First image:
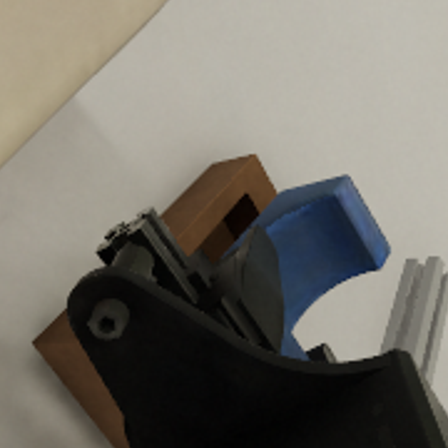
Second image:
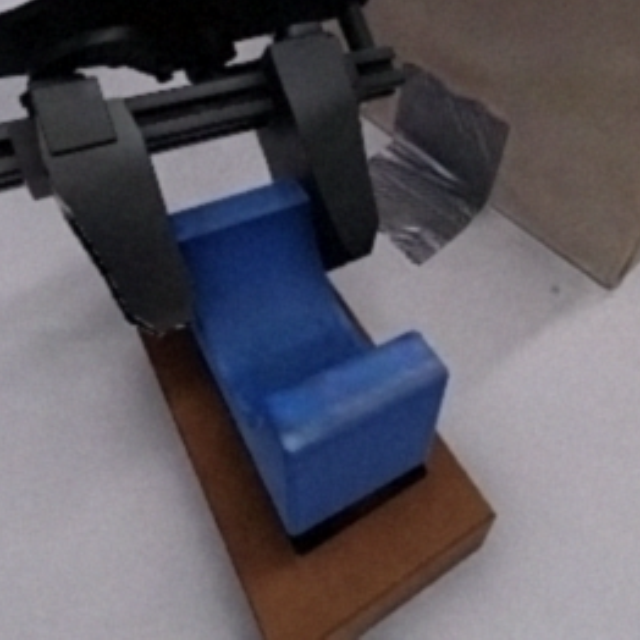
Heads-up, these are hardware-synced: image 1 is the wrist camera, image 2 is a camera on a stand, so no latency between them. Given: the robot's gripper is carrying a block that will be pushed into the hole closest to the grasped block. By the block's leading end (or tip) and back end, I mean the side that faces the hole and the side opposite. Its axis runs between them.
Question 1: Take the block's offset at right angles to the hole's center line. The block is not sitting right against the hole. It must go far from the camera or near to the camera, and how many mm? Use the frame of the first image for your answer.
Near to the camera, by 2.4 mm.

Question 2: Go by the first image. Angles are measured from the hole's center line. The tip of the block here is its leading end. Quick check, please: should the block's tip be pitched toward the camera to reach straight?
Yes

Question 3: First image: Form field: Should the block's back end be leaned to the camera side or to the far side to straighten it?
The back end should be leaned 6° to the far side.
